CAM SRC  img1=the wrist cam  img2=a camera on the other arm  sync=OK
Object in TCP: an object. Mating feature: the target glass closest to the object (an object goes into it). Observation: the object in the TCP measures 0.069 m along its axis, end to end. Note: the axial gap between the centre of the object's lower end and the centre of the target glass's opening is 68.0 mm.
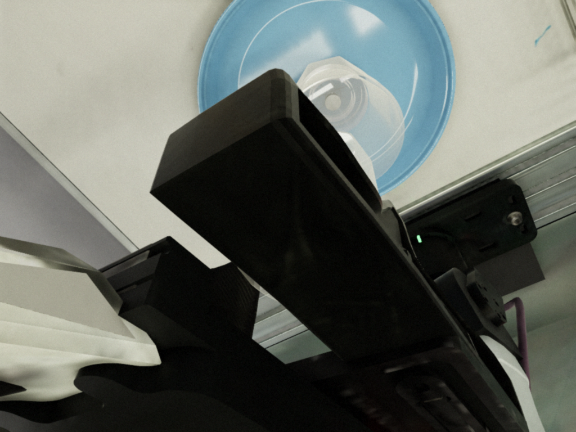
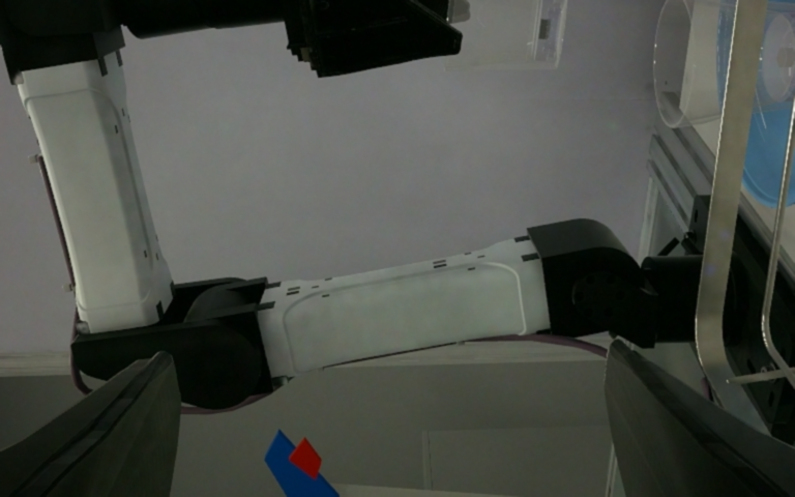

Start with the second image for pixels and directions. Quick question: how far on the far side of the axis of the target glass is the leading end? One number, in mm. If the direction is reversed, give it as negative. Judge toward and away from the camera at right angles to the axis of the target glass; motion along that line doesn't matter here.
-0.1
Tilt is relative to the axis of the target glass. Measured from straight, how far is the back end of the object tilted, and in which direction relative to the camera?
7°, away from the camera
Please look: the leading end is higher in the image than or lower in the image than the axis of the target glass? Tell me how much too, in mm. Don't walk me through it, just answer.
higher, 20.1 mm
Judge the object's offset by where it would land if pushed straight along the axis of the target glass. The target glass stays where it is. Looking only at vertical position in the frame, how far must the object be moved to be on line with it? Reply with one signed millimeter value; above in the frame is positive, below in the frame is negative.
-20.1 mm
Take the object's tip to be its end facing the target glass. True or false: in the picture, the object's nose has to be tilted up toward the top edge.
True
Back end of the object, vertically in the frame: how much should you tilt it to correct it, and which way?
7°, down
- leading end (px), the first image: (325, 168)
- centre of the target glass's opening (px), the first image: (341, 137)
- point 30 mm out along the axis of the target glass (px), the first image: (346, 157)
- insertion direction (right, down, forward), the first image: [0.00, -0.55, 0.84]
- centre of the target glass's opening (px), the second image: (672, 61)
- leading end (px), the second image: (562, 31)
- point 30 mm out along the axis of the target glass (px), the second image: (623, 62)
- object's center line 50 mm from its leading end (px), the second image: (480, 23)
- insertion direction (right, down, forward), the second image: [1.00, -0.03, 0.00]
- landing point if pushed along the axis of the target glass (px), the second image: (673, 27)
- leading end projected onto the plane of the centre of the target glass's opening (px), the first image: (318, 119)
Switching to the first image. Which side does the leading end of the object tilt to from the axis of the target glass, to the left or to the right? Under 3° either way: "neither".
right
